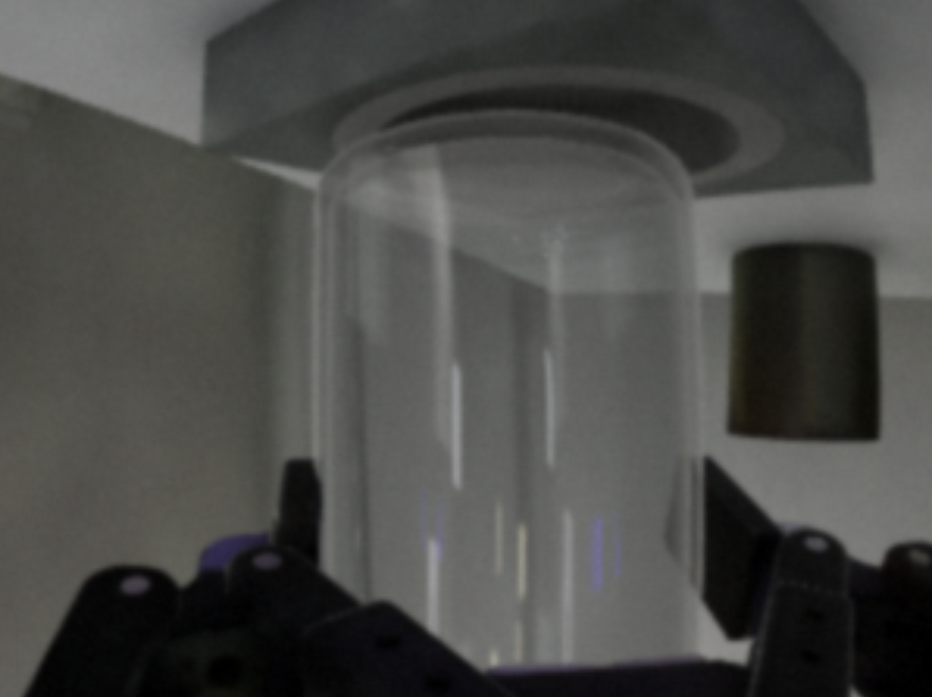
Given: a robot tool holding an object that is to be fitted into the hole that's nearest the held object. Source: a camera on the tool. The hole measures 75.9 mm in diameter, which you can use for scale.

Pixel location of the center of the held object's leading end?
x=502, y=170
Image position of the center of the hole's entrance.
x=558, y=147
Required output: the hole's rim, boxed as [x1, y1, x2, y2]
[374, 84, 741, 188]
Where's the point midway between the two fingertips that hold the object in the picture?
x=497, y=482
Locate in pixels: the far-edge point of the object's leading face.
x=508, y=216
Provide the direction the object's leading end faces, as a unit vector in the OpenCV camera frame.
[-0.01, -1.00, -0.03]
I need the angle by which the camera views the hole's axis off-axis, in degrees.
74
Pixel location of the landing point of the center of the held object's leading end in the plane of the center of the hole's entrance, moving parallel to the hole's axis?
x=501, y=139
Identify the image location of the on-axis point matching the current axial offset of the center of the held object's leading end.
x=559, y=177
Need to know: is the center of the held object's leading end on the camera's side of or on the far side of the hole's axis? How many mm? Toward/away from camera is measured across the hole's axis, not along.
Unclear from this view: somewhere between 10.0 mm to the camera's side and 0.0 mm. A closer look or another angle would help.
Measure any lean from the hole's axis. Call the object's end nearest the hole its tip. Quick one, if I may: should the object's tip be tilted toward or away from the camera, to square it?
Toward
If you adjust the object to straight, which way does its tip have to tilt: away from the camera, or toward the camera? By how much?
Toward the camera, 4 degrees
